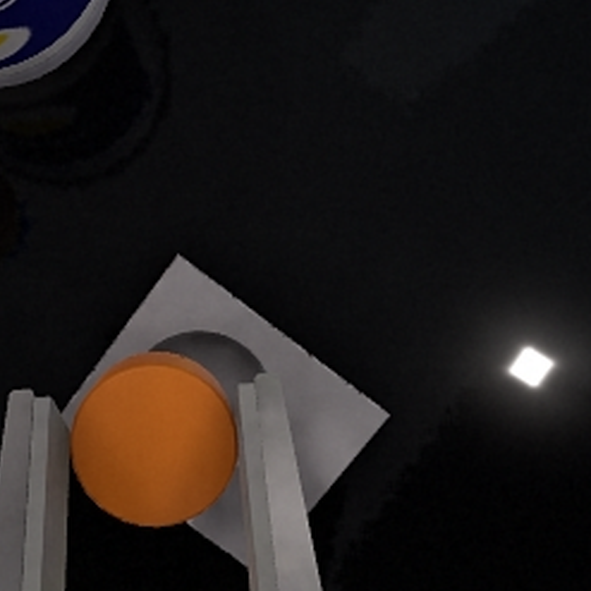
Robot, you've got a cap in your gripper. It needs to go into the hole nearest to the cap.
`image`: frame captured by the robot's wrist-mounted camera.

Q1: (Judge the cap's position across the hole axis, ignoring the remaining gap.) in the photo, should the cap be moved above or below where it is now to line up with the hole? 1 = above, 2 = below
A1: 1
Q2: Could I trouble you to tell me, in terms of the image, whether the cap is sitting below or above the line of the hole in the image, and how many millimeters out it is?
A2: Below, 1.0 mm
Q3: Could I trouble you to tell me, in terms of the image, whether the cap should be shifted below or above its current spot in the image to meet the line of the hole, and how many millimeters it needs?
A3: Above, 1.0 mm
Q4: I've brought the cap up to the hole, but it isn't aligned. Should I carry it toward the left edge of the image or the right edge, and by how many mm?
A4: The right edge, 9.3 mm
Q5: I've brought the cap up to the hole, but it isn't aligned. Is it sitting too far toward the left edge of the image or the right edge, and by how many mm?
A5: The left edge, 9.3 mm
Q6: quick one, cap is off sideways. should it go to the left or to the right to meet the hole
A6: to the right
